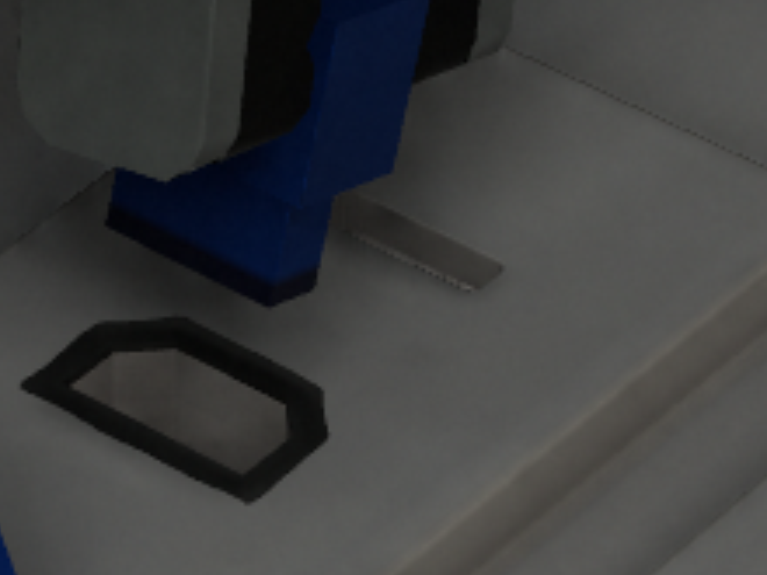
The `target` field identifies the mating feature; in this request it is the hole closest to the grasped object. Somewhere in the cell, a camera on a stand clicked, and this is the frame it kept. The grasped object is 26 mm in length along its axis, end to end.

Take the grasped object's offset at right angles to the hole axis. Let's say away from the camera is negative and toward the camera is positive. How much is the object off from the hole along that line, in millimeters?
+1 mm

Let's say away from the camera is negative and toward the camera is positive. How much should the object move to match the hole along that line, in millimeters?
-1 mm

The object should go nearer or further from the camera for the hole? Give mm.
Further, 1 mm.

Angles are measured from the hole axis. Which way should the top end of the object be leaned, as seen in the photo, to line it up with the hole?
Left

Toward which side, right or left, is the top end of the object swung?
right

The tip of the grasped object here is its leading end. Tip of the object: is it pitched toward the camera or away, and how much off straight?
Toward, 13°

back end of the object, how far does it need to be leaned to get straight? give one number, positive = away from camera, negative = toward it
-13°

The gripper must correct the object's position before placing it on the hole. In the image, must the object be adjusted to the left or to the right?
To the left

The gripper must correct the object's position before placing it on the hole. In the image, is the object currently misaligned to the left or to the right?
To the right

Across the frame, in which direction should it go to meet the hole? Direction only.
left
